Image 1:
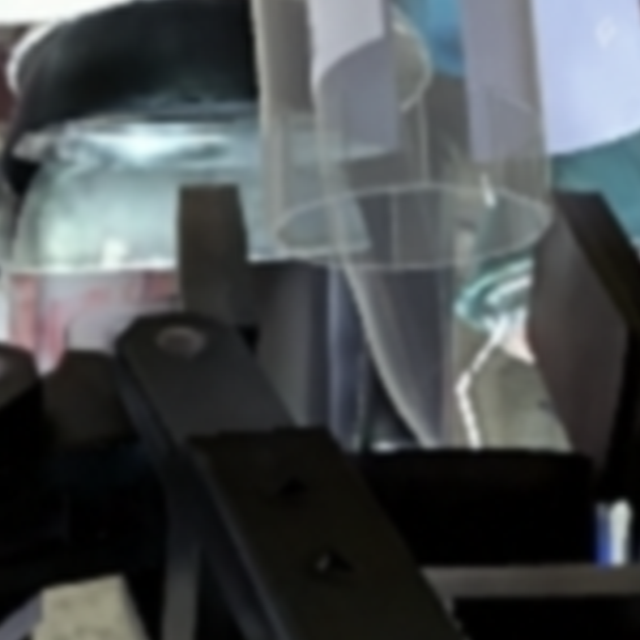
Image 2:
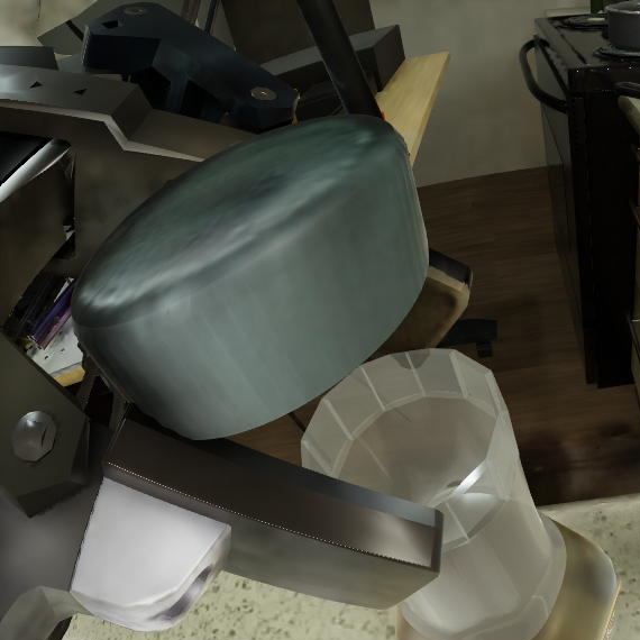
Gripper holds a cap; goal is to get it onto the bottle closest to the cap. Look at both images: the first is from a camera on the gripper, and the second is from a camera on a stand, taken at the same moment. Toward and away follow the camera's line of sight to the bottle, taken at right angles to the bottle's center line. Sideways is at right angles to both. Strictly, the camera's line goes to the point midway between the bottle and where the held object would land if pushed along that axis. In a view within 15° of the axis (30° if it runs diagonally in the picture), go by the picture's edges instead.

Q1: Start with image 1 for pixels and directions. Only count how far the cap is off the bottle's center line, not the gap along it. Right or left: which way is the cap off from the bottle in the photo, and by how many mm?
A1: Left, 0.8 mm
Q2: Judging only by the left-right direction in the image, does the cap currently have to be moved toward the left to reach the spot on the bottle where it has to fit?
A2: No
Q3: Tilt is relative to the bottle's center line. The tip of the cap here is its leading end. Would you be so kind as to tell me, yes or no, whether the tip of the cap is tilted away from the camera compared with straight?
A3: No
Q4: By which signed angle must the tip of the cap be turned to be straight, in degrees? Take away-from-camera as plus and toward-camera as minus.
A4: +2°
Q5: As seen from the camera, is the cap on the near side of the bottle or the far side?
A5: near
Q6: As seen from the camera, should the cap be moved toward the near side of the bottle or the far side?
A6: far
